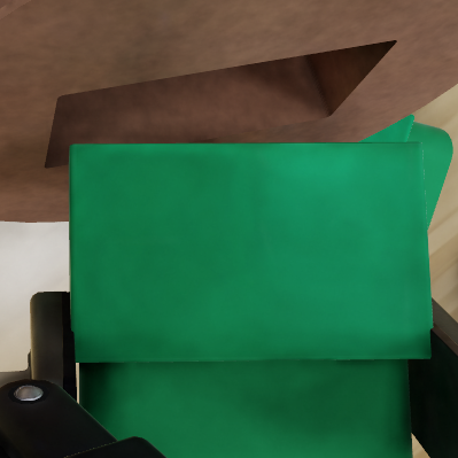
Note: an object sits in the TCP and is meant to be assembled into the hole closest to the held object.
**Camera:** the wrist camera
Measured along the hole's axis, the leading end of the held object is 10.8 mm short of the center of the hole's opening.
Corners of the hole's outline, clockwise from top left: (57, 96), (399, 39), (329, 117), (43, 168)
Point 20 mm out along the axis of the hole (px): (240, 200)

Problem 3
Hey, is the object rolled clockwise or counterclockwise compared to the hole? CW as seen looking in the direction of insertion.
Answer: Counterclockwise
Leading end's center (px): (230, 155)
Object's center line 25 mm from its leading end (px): (234, 285)

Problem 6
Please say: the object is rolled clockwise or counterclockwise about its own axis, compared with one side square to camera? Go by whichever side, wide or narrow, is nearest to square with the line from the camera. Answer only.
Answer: Clockwise
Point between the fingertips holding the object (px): (225, 330)
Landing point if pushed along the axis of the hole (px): (214, 106)
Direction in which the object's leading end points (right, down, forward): [-0.01, -0.99, 0.12]
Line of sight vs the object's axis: 82 deg
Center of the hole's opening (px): (211, 107)
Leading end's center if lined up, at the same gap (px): (226, 157)

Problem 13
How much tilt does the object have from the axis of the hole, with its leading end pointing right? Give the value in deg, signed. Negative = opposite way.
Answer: 15
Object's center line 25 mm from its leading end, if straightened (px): (269, 278)

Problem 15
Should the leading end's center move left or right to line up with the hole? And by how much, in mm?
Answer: Left, 1 mm

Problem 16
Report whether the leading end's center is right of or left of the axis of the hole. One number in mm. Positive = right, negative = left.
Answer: 1

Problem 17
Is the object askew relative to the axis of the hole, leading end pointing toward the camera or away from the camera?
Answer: Toward

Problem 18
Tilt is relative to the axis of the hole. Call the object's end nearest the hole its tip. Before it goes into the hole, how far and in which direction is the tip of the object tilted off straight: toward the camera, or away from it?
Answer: 9° toward the camera
